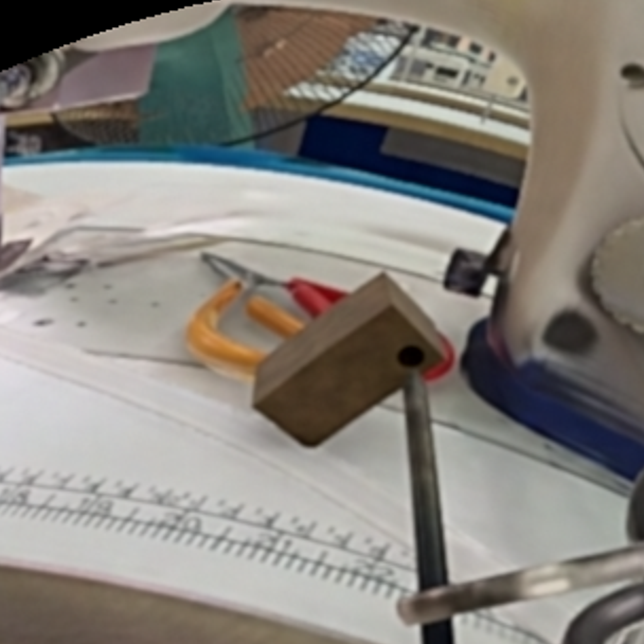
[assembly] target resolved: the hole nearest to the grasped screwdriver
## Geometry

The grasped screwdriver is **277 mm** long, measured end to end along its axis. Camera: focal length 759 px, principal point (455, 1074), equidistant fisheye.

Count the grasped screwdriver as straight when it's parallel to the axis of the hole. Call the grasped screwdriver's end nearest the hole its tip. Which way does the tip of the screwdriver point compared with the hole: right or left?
Right

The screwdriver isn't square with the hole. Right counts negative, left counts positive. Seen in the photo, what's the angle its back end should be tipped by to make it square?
-4°

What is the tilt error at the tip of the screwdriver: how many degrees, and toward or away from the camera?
3° toward the camera

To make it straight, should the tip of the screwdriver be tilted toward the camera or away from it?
The tip should be tilted 3° away from the camera.

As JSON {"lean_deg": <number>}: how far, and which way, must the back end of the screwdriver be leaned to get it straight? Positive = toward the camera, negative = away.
{"lean_deg": 3}

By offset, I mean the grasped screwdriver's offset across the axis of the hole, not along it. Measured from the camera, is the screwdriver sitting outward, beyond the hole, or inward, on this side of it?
Outward
